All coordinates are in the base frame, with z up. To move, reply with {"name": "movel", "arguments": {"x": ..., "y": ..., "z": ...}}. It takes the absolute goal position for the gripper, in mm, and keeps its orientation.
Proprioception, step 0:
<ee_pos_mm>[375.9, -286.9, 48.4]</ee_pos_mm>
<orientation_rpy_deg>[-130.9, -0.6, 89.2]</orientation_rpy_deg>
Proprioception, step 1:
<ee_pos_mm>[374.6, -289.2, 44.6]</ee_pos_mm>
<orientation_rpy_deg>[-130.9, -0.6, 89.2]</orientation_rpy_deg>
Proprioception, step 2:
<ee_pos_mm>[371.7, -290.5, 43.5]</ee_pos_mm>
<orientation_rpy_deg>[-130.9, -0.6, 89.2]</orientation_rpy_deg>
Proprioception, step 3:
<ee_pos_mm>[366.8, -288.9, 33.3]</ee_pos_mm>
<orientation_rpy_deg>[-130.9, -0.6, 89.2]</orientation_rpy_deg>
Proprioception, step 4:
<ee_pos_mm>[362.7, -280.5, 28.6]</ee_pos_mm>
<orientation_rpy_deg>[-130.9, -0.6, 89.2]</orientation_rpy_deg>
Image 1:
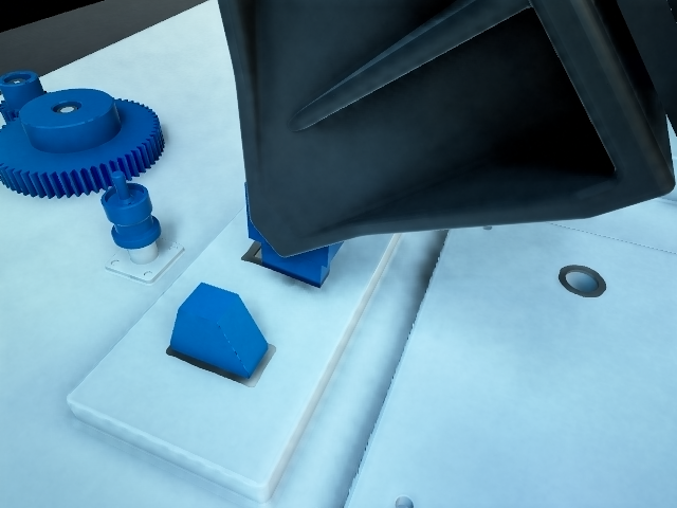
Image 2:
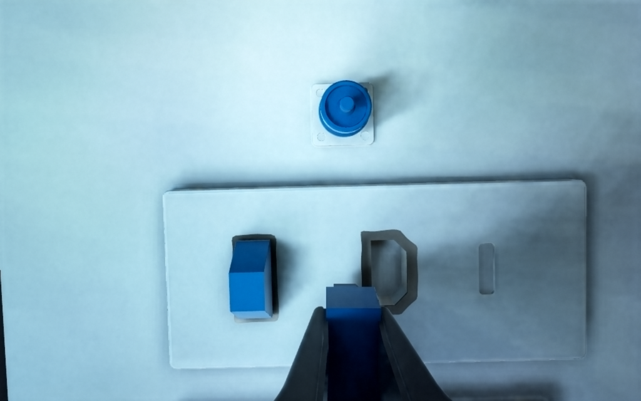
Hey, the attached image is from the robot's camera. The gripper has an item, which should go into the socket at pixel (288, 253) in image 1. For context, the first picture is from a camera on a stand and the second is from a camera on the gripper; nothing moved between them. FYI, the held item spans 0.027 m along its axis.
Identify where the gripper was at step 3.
[366.8, -288.9, 33.3]

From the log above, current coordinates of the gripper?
[362.7, -280.5, 28.6]

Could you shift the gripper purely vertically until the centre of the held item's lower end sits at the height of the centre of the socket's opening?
{"name": "movel", "arguments": {"x": 362.7, "y": -280.5, "z": 20.1}}

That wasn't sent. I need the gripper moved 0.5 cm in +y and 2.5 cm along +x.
{"name": "movel", "arguments": {"x": 387.7, "y": -275.5, "z": 28.6}}

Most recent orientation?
[-130.9, -0.6, 89.2]
